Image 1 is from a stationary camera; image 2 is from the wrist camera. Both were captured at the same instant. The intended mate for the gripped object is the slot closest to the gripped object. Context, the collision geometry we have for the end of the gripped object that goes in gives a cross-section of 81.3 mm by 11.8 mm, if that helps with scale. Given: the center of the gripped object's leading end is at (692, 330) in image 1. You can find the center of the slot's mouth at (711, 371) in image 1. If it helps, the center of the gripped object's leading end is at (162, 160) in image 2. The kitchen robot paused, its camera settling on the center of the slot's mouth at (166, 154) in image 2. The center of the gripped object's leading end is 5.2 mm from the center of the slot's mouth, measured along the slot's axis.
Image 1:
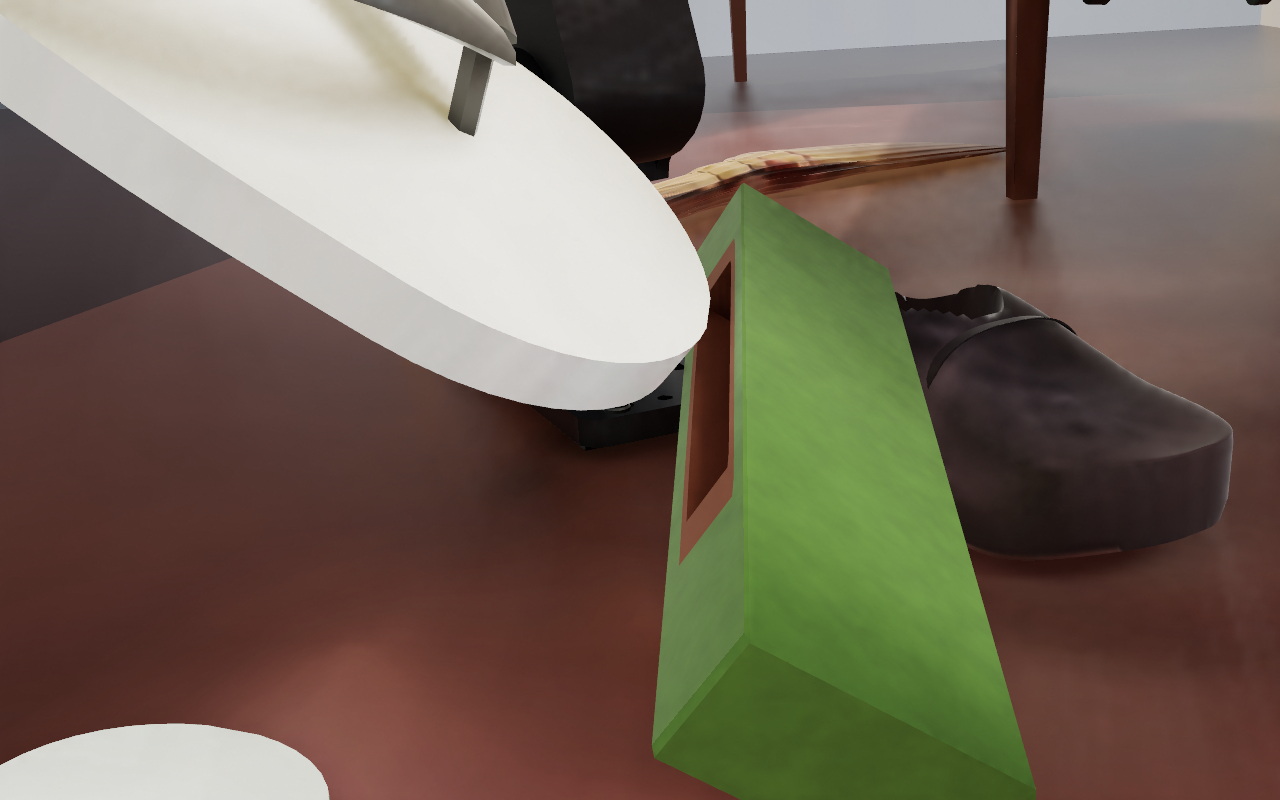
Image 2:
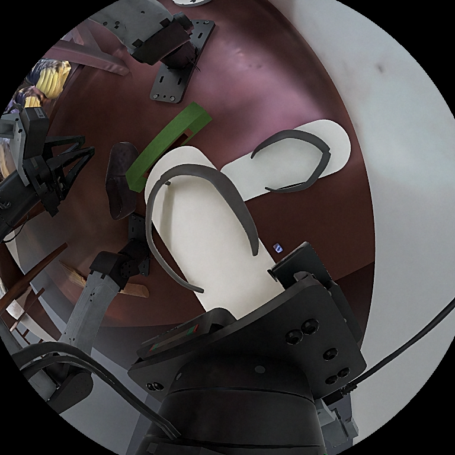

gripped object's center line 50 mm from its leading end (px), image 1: (461, 182)
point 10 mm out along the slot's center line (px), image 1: (664, 345)
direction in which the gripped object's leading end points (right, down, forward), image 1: [0.82, 0.51, 0.24]
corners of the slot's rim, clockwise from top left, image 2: (183, 132), (188, 137), (151, 175), (146, 172)
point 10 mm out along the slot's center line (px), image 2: (168, 158)
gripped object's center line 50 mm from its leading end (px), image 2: (174, 180)
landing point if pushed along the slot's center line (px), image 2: (161, 158)
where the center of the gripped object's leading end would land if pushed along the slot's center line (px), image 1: (715, 343)

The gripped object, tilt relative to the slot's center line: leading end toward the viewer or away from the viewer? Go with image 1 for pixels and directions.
away

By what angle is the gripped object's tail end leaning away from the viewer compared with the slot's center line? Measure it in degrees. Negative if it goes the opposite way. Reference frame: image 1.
-3.2

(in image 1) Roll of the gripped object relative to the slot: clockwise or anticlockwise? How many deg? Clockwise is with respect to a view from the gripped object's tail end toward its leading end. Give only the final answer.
clockwise, 3.5°

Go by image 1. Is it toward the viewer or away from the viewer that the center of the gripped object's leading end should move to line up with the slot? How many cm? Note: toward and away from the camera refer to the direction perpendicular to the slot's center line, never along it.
toward, 0.8 cm

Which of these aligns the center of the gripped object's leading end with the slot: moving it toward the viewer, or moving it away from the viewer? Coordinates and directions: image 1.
toward

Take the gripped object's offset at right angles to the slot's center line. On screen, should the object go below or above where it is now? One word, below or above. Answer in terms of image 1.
below

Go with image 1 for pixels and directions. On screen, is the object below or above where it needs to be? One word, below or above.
above

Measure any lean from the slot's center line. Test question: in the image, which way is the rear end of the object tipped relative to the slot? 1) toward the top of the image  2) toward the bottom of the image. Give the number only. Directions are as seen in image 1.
1

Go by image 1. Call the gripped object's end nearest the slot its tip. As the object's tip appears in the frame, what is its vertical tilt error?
Tip tilted down
